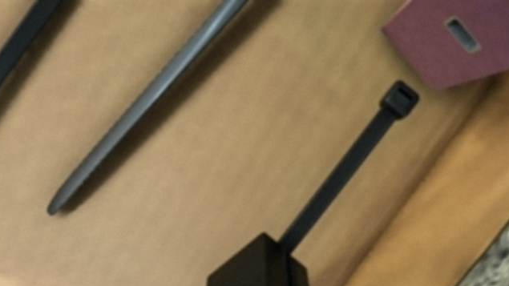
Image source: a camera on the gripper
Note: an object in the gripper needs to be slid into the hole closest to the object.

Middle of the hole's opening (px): (462, 35)
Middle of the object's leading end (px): (408, 88)
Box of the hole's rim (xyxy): [445, 17, 479, 51]
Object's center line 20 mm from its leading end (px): (352, 154)
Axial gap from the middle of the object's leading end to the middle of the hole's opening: 16.8 mm
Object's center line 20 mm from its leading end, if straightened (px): (346, 151)
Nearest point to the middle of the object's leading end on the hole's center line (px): (407, 90)
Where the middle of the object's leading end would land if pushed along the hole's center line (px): (464, 33)
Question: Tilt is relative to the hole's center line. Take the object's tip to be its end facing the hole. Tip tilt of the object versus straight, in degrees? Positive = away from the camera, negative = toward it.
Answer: +4°
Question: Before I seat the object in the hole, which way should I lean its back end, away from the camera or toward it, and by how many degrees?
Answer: Away from the camera, by 4 degrees.
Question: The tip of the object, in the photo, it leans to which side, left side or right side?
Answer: left
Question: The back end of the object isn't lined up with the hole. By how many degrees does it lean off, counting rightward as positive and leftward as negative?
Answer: +5°
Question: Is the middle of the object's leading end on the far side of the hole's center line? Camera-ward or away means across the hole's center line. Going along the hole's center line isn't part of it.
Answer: No
